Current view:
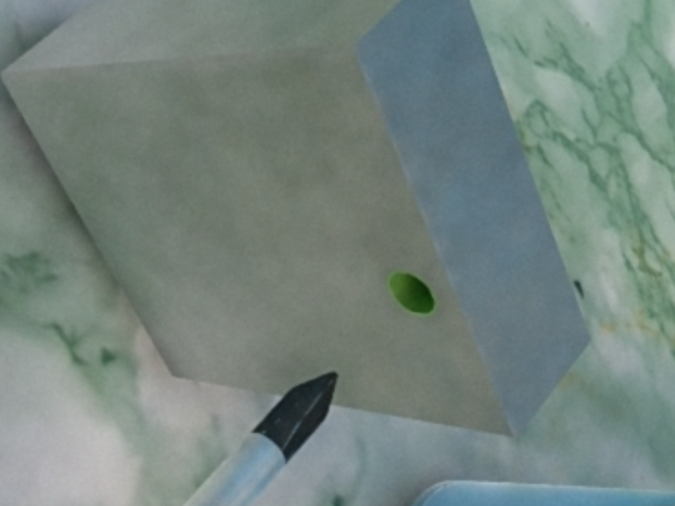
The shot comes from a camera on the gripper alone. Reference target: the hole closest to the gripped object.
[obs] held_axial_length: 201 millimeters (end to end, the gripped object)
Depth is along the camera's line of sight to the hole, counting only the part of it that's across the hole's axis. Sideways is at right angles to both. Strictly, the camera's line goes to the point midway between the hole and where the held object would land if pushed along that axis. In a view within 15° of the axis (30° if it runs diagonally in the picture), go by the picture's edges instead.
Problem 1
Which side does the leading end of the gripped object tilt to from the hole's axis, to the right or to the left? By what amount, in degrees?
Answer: 1 degree right
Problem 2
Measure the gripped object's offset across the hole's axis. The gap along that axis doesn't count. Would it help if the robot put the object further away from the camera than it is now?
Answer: No
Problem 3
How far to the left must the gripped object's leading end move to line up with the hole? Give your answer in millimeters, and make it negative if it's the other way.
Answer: -0.6
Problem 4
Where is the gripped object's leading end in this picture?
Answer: (335, 374)
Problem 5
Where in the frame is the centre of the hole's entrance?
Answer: (411, 293)
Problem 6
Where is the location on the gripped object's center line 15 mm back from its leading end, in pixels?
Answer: (266, 450)
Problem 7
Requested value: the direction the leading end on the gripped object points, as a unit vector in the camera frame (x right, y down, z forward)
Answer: [0.61, -0.63, 0.48]
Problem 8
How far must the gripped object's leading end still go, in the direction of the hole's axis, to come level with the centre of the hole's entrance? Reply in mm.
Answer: 12.4 mm
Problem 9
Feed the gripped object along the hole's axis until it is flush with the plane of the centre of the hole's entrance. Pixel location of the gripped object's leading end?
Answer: (387, 314)
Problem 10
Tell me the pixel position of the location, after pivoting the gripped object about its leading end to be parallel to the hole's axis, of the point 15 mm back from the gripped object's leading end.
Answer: (266, 451)
